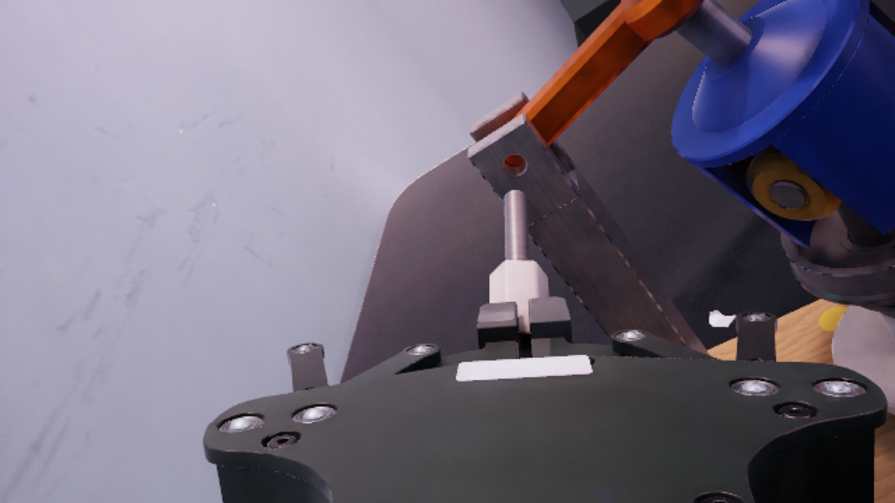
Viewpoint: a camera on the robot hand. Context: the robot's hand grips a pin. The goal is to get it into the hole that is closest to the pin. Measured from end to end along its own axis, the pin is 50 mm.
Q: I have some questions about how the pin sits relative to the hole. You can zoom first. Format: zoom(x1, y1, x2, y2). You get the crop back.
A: zoom(420, 120, 610, 310)
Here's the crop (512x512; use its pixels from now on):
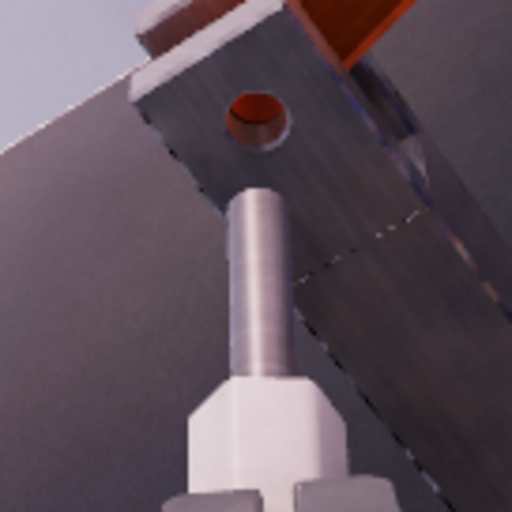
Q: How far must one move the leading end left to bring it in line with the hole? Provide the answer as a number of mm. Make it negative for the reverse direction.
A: 0
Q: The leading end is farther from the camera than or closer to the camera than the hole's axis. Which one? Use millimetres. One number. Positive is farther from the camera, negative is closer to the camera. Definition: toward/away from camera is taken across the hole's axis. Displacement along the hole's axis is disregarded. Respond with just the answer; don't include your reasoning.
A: 0
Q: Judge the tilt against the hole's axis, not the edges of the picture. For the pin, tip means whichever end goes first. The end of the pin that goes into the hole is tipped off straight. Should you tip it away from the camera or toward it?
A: away
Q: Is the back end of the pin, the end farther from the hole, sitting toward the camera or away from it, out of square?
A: Away from it
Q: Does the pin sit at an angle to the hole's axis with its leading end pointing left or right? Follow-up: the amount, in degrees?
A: 0°
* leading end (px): (258, 203)
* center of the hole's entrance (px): (256, 120)
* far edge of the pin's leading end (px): (258, 225)
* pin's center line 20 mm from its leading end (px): (263, 352)
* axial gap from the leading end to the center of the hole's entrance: 18 mm
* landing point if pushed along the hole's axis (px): (255, 119)
